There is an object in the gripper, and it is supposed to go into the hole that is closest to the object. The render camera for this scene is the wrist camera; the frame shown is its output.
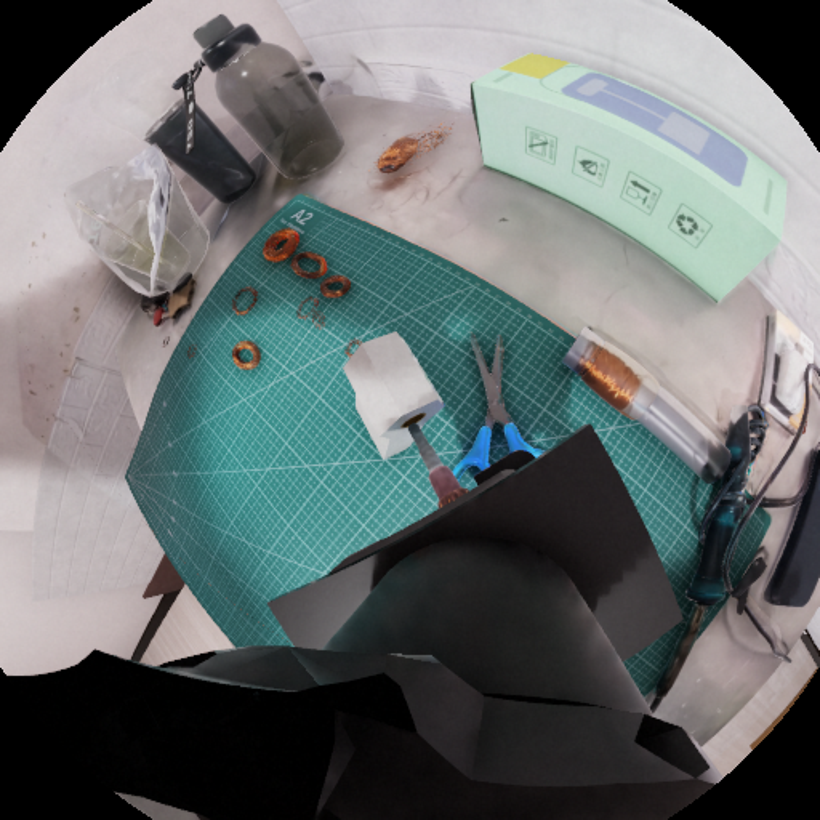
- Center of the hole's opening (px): [413, 420]
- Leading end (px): [412, 425]
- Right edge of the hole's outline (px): [424, 414]
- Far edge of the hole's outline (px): [415, 423]
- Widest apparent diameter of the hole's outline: 25 px
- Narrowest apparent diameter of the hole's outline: 6 px
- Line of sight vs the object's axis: 66 degrees
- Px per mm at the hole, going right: 1.7
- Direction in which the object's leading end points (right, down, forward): [-0.44, -0.78, 0.45]
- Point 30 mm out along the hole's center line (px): [439, 466]
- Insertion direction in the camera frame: [-0.48, -0.83, 0.28]
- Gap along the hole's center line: 1.9 mm
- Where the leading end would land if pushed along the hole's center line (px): [410, 422]
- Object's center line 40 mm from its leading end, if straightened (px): [447, 486]
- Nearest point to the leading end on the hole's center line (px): [415, 423]
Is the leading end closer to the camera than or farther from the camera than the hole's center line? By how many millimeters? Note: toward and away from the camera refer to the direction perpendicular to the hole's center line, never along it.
Can't tell exactly from this view: probably between 8.0 mm closer and 8.0 mm farther. A closer look or another angle would help.
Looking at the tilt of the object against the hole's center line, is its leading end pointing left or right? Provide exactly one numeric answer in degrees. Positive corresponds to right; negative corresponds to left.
1
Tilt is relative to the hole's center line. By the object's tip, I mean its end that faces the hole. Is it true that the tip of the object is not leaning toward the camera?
Yes
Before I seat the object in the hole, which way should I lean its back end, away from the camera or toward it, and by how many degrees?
Away from the camera, by 10 degrees.
